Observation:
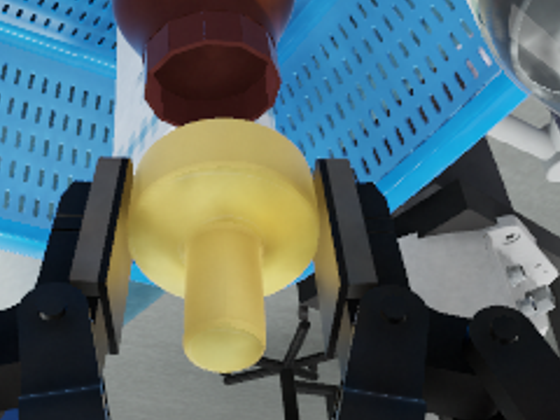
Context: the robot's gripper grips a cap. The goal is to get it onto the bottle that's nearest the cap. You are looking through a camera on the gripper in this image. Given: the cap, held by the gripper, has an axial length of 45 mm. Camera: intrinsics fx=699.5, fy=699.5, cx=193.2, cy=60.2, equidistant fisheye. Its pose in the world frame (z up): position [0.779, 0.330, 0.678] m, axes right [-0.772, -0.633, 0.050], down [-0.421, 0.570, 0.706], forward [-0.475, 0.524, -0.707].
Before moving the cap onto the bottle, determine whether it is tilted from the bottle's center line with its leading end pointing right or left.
right

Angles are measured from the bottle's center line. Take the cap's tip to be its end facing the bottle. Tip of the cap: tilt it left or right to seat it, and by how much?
Left by 3°

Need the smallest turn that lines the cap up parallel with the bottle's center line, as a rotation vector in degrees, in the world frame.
[-10, -13, 0]

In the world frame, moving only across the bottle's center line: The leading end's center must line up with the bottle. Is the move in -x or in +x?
+x

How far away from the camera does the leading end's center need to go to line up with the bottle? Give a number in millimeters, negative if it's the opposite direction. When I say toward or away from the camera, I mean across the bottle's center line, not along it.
-1.7

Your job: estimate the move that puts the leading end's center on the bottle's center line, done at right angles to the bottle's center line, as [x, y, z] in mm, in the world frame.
[1.3, -1.1, 0.0]

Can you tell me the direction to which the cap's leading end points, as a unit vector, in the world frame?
[-0.23, 0.16, -0.96]

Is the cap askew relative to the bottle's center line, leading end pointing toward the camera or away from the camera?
away

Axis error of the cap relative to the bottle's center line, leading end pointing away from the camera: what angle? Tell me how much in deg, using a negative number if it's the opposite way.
+16
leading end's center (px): [222, 192]
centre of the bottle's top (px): [212, 90]
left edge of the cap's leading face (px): [133, 196]
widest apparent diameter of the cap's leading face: 180 px
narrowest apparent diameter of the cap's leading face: 137 px
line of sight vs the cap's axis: 40°
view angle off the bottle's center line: 48°
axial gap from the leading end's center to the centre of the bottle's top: 29.6 mm
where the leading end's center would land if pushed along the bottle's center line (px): [213, 94]
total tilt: 16°
